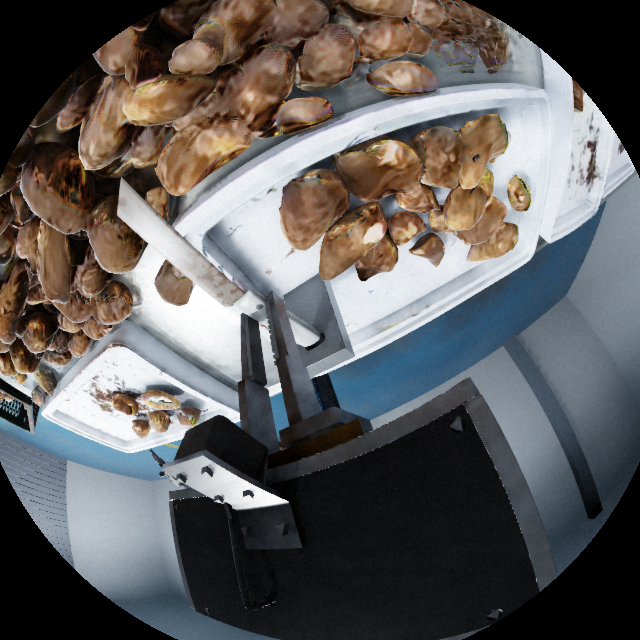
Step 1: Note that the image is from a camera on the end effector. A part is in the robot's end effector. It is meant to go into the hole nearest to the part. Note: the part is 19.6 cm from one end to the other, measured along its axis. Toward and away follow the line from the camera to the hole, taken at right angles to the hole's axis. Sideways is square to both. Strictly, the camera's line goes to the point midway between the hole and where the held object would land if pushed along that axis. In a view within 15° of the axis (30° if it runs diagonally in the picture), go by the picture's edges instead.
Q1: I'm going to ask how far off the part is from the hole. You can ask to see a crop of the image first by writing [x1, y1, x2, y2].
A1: [240, 290, 340, 390]
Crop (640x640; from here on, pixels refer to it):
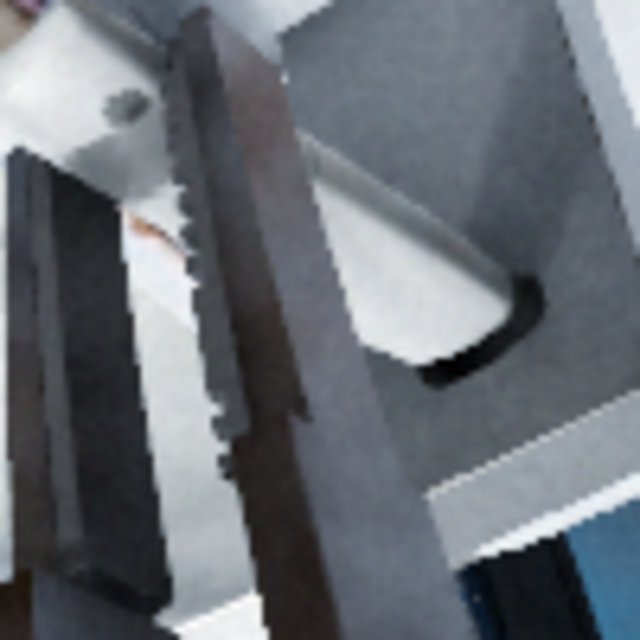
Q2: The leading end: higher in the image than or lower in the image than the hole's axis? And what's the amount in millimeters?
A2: 0.1 mm lower
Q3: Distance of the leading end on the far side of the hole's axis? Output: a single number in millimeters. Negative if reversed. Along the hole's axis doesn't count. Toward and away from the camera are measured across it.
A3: -0.1
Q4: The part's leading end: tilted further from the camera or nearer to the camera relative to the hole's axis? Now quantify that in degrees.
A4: 9° further
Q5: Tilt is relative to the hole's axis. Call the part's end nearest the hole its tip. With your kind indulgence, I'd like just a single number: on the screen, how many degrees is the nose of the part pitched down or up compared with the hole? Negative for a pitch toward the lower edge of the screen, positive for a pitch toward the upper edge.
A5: +2°
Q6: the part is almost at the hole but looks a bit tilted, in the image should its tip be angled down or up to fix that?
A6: its tip should be angled down.
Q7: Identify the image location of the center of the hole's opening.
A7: [479, 329]
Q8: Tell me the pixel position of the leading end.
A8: [473, 326]
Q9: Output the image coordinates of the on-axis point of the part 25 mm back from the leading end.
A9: [386, 273]
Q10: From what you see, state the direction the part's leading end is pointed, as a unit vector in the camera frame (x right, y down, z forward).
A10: [0.44, 0.35, 0.82]
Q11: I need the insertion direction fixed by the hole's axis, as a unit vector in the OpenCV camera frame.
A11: [0.52, 0.45, 0.73]
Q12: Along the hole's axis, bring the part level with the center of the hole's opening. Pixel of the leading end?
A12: [479, 330]
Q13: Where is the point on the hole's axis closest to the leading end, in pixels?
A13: [473, 325]
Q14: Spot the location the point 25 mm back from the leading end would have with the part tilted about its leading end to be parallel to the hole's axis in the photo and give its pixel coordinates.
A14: [373, 255]
